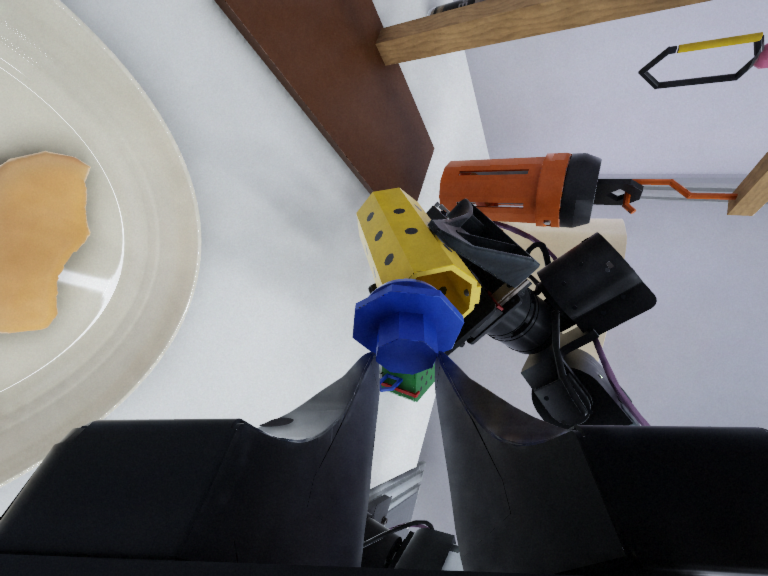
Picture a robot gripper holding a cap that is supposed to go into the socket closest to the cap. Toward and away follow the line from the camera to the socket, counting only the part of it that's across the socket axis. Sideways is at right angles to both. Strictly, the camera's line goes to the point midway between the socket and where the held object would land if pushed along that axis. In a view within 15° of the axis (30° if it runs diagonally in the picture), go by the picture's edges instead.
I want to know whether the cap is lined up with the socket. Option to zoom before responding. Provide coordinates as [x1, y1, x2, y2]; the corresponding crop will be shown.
[260, 200, 490, 430]
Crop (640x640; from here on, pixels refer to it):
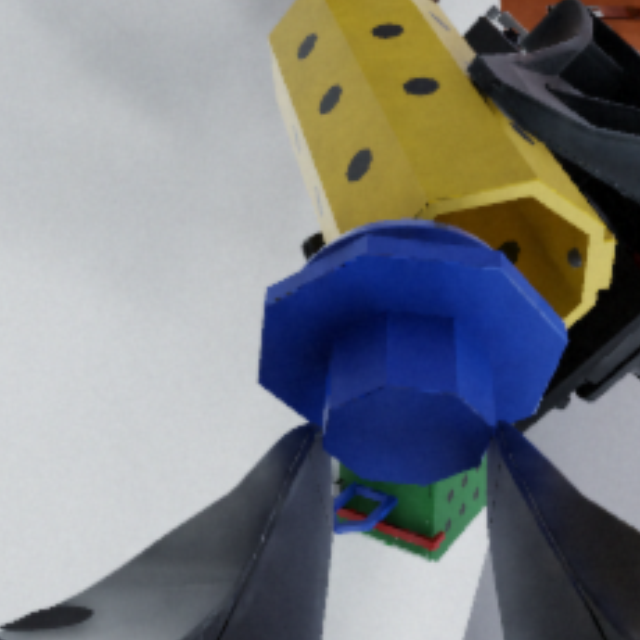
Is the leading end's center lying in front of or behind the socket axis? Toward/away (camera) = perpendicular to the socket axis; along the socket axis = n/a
in front
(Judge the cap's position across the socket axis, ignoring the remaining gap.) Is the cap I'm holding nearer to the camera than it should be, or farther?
It's nearer than it should be.
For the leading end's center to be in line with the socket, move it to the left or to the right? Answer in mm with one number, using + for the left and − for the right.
-12
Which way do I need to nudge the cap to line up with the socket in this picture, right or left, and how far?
Right, 12 mm
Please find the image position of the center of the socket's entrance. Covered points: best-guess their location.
(482, 293)
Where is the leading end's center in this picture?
(406, 293)
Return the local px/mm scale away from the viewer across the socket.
3.8
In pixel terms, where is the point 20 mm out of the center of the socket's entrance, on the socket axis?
(523, 371)
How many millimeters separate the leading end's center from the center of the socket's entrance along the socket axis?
6 mm
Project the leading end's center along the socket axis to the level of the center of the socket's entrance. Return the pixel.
(396, 271)
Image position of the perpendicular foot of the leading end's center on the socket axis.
(493, 315)
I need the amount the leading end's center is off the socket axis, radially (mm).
18
